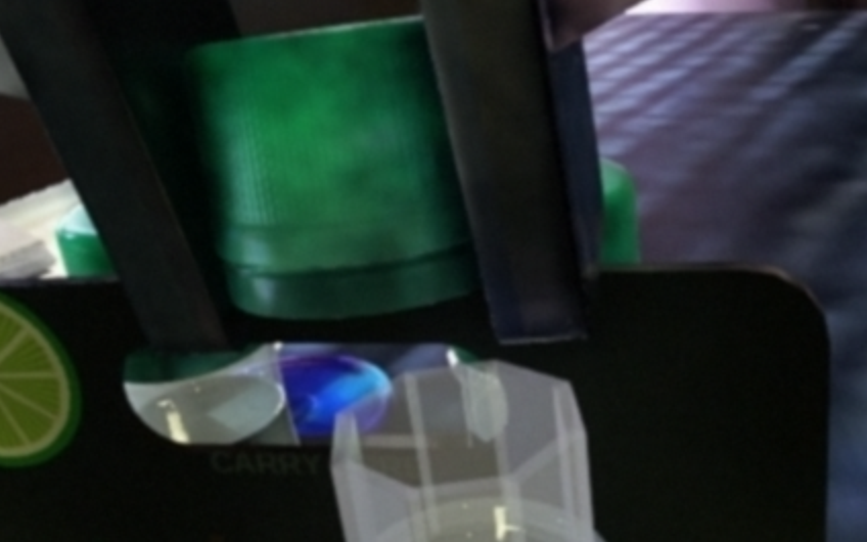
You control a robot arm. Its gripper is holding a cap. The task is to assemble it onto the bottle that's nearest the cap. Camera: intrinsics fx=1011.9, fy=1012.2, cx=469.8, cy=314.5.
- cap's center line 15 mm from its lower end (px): [350, 98]
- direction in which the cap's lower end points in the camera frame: [0.12, 0.95, 0.30]
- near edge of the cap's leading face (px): [380, 314]
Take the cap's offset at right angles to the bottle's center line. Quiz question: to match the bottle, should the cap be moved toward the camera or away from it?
Toward it
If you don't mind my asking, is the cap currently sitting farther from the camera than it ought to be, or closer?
farther
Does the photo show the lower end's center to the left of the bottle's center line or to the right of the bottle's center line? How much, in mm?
4.4 mm left
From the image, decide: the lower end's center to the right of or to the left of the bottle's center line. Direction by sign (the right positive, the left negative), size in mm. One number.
-4.4
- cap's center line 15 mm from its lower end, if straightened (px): [349, 102]
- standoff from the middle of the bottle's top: 8.7 mm
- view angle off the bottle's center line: 59°
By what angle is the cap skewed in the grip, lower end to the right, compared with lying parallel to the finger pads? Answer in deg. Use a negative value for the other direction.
-1
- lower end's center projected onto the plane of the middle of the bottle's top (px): [392, 361]
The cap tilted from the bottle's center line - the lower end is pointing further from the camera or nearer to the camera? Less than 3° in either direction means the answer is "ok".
nearer
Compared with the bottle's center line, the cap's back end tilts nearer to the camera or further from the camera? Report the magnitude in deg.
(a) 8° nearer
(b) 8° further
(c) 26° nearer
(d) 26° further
b
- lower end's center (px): [378, 273]
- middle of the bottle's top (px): [454, 421]
